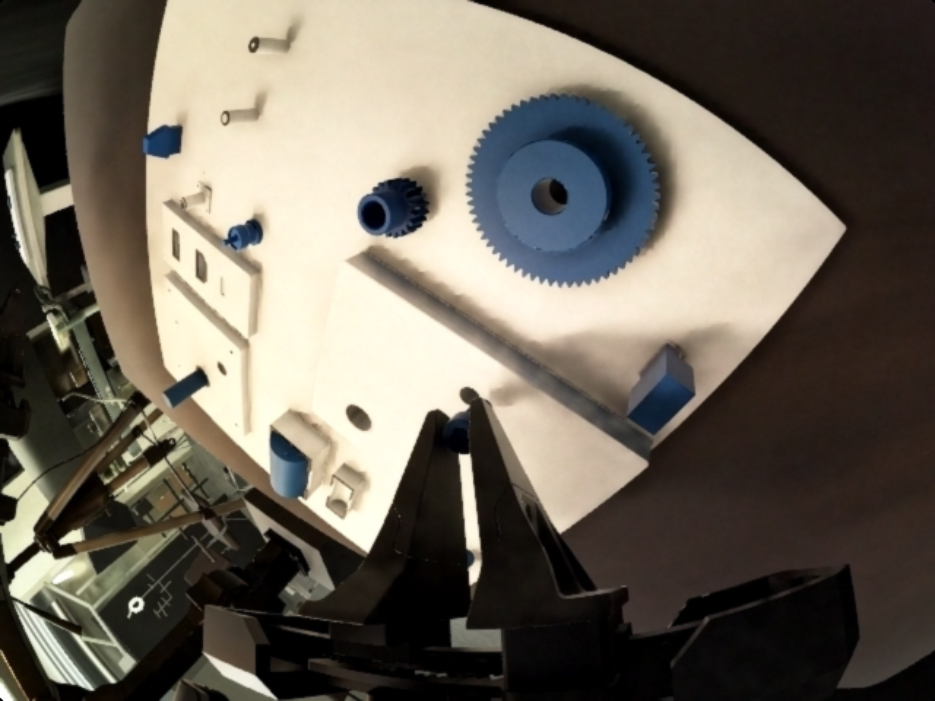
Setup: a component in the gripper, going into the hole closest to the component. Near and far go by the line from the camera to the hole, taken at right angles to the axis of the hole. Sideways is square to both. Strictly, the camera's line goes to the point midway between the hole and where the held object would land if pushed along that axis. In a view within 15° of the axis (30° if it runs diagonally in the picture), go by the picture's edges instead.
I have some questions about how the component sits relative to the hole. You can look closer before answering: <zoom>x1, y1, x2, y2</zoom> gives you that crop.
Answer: <zoom>400, 360, 550, 510</zoom>
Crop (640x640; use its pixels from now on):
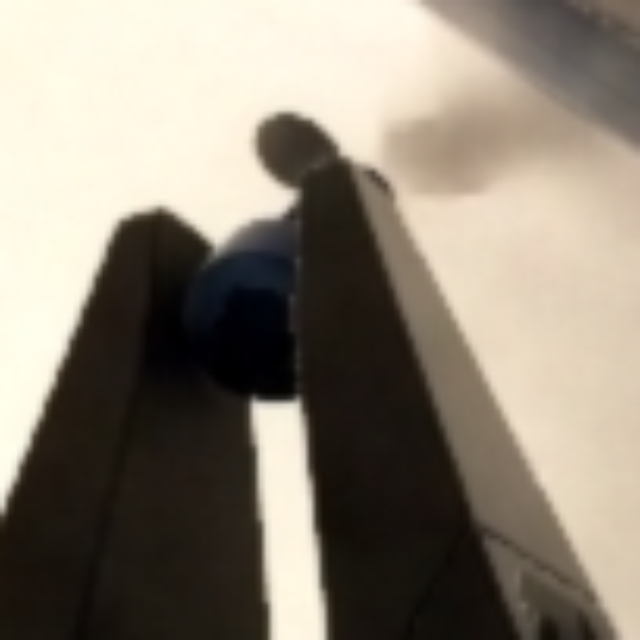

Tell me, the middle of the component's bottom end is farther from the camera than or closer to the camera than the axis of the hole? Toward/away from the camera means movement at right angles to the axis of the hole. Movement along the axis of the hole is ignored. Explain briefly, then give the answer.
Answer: Leading end at [352, 202], hole at [297, 154]
Gap along the axis ≈ 5.8 mm
Pushed straight in, it lands at [376, 167]
Its miss has a component of 35.9 px closer to the camera
Scale that way ≈ 7.81 px/mm
Offset = 35.9 / 7.81 = 4.6 mm
Final answer: closer

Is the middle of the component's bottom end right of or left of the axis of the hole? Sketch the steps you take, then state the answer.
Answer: Leading end at [352, 202], hole at [297, 154]
Gap along the axis ≈ 5.8 mm
Pushed straight in, it lands at [376, 167]
Its miss has a component of 72.0 px right
Scale that way ≈ 10.61 px/mm
Offset = 72.0 / 10.61 = 6.8 mm
Final answer: right

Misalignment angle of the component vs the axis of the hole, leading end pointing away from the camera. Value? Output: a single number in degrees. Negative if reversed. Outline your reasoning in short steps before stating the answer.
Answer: Leading end at [352, 202]
20 mm back along its center line: [290, 288]
If it were straight, that would be at [257, 339]
The difference has a component of 51.3 px closer to the camera
At about 8.21 px/mm, that's 51.3 / 8.21 = 6.2 mm
Its tail end leans asin(6.2 / 20) = 18° that way, so its leading end points farther from the camera
Final answer: 18
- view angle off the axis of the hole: 43°
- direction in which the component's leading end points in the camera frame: [0.28, -0.21, 0.94]
